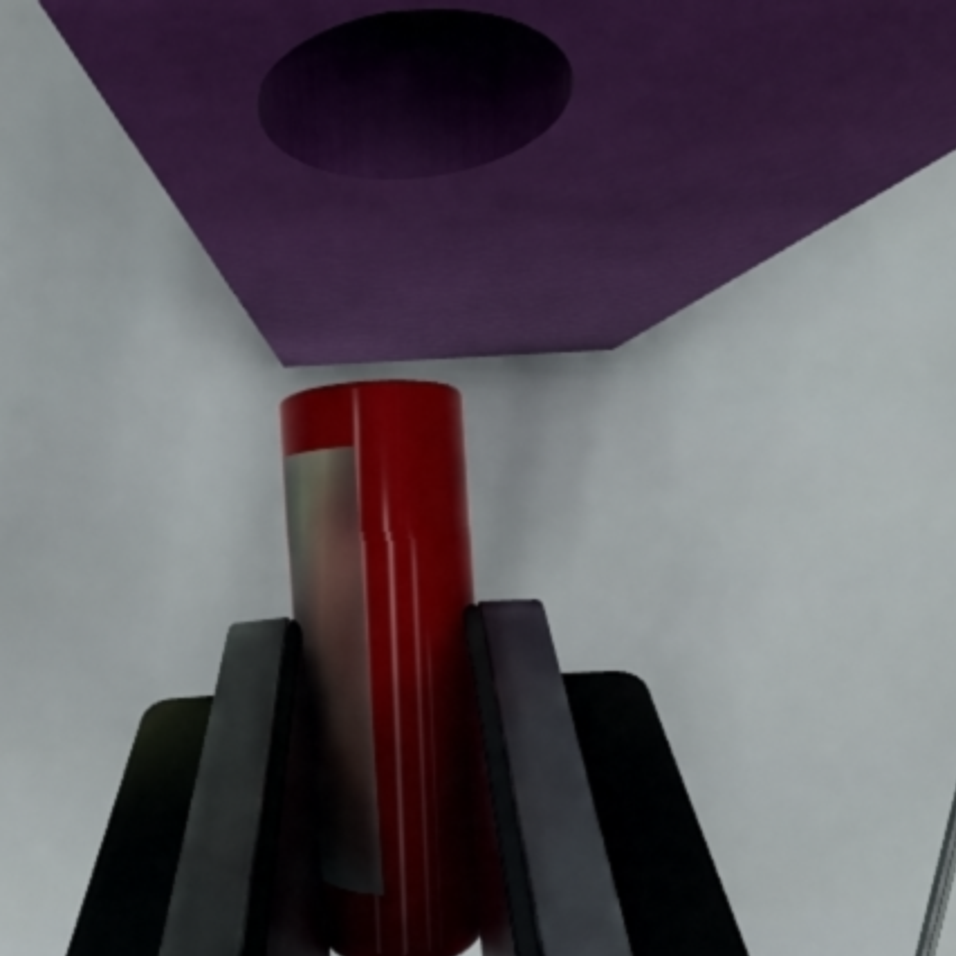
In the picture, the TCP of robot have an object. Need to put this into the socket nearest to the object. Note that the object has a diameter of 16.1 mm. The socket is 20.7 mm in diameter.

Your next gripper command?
Swing the object's tail end 3 degrees farther from the camera, pivoting on its leading end. Move the object 0.4 cm right and 1.4 cm closer to the camera. Then push it straight in.

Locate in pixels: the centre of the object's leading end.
(370, 399)

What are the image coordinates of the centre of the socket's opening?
(413, 111)

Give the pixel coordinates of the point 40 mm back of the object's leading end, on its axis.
(398, 854)

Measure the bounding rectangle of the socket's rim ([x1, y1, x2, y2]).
[257, 9, 573, 179]

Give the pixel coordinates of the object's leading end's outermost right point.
(462, 392)

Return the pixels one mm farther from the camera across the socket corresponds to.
7.8

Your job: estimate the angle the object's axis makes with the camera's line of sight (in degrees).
79 degrees

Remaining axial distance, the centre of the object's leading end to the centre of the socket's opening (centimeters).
1.7 cm

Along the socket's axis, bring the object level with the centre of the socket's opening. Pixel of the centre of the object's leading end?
(359, 199)

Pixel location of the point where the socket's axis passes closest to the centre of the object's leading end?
(426, 369)
